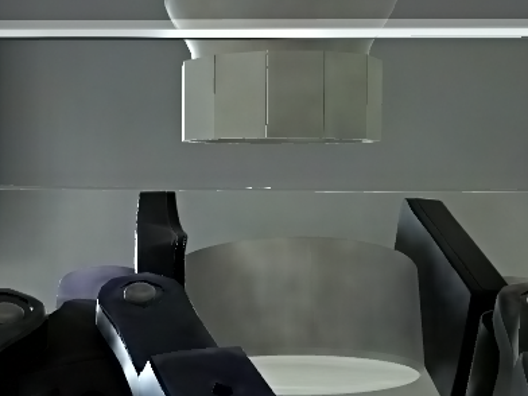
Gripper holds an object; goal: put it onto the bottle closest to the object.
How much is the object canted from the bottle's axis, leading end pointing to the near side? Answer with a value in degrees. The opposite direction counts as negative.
-23
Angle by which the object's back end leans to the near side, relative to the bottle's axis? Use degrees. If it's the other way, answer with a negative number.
23
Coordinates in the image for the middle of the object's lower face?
(289,273)
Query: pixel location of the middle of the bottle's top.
(278,142)
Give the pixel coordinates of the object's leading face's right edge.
(416,271)
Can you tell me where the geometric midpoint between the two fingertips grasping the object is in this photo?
(280,241)
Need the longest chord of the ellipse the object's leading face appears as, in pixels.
249 px
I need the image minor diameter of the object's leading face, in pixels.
67 px
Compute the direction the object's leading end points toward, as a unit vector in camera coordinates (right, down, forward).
[0.03, -0.93, 0.37]
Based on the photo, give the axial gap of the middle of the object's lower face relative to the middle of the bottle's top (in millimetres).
24 mm
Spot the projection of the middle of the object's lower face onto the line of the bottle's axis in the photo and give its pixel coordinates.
(277,265)
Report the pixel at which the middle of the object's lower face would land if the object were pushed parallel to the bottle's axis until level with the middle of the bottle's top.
(290,140)
